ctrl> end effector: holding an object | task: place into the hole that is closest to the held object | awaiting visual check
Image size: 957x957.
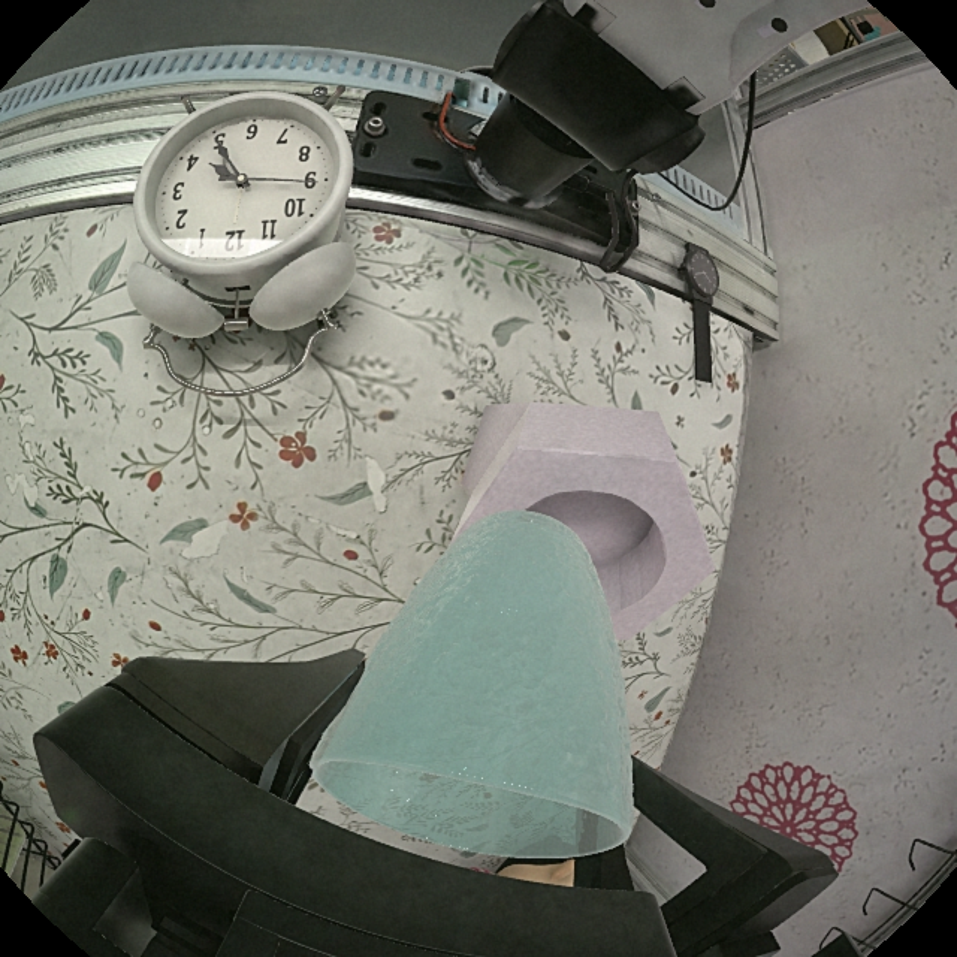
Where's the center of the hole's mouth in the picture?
[583, 561]

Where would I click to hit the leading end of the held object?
[522, 564]

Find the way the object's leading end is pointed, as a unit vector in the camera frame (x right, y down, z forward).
[0.21, -0.49, 0.85]

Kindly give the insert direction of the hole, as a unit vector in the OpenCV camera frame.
[0.22, -0.50, 0.83]

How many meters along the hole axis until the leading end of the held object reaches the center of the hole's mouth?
0.0138 m

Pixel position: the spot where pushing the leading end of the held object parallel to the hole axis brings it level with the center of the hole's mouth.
[527, 542]

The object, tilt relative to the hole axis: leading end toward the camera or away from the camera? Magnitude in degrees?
Away, 1°

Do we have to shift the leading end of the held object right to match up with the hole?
Yes

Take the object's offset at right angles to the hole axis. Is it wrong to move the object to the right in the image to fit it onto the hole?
No

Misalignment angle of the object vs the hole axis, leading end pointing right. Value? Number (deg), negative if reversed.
-1

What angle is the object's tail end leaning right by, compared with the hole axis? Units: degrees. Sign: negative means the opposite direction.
1

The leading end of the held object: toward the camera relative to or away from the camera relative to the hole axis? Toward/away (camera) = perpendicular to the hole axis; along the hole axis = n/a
Toward

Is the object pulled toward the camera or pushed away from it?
pulled
